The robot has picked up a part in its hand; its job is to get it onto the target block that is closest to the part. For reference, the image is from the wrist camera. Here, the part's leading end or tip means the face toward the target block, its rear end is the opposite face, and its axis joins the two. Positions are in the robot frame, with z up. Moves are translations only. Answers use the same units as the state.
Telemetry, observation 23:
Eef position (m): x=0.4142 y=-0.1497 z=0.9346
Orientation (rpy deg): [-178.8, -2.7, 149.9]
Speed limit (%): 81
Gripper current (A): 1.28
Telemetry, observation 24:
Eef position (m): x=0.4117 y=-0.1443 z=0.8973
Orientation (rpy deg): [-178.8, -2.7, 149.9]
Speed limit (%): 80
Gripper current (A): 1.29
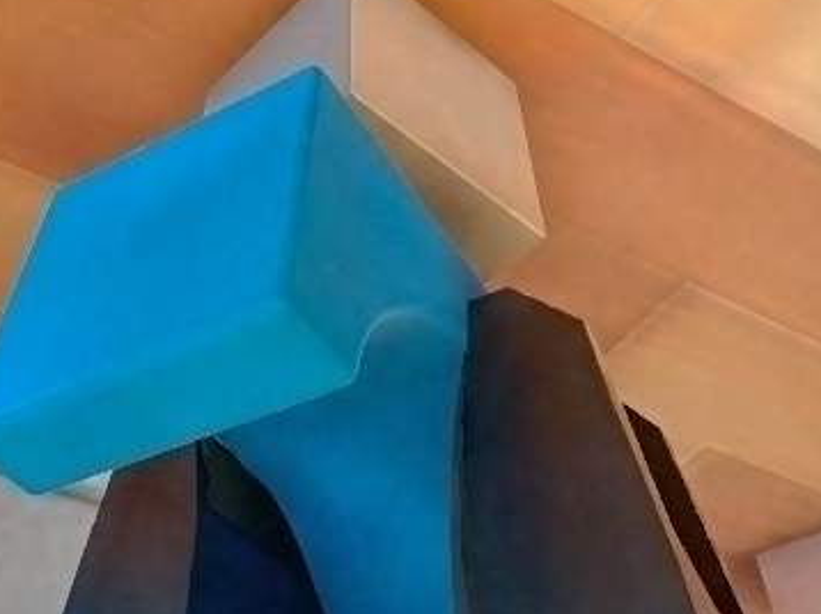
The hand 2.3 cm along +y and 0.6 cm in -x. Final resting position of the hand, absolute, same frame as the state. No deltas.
x=0.4057 y=-0.1213 z=0.8973
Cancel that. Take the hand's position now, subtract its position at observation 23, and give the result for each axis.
x=-0.0025 y=0.0054 z=-0.0373
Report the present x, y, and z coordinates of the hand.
x=0.4117 y=-0.1443 z=0.8973
